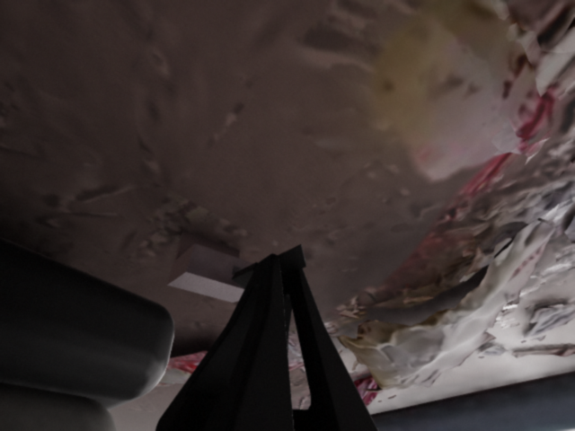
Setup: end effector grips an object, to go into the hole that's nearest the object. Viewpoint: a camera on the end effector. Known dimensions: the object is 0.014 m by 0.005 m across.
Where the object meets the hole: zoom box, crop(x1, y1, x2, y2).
crop(200, 240, 300, 340)
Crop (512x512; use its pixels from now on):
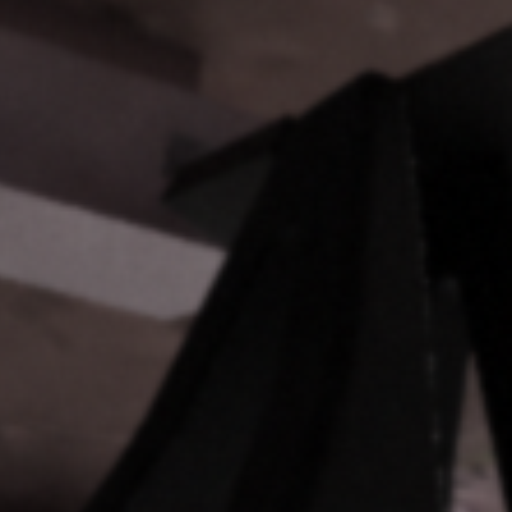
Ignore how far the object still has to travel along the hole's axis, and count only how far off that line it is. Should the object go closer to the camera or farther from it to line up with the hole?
Farther
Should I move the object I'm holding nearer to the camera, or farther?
I should move it farther.
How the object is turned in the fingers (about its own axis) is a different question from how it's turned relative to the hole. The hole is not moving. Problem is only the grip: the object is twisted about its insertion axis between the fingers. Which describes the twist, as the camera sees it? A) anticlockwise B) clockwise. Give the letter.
B
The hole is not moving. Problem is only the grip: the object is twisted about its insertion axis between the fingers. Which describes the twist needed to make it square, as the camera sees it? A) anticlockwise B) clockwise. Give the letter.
A
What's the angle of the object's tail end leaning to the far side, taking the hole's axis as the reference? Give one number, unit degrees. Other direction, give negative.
0
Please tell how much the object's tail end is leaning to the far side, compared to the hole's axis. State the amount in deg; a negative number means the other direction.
0
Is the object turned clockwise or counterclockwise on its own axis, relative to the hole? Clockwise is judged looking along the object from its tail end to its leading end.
Clockwise
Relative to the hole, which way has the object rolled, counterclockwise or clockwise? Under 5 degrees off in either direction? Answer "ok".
Clockwise
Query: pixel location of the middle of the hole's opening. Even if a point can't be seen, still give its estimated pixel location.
[219, 170]
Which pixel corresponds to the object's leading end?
[211, 217]
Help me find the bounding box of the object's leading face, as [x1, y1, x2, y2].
[154, 168, 267, 266]
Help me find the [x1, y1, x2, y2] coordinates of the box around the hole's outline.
[160, 130, 275, 209]
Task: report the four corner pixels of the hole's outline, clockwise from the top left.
[171, 130], [275, 165], [266, 209], [160, 176]
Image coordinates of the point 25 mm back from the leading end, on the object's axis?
[311, 176]
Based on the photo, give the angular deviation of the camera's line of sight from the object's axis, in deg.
26
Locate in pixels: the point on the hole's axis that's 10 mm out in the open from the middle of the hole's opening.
[255, 154]
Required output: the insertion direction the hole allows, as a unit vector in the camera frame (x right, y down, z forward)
[-0.56, 0.35, 0.75]
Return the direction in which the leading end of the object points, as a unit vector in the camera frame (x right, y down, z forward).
[-0.55, 0.36, 0.76]
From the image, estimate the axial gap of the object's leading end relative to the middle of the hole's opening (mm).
6.4
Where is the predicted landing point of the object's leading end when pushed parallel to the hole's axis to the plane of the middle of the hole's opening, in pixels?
[189, 226]
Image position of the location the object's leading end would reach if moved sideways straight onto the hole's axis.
[242, 160]
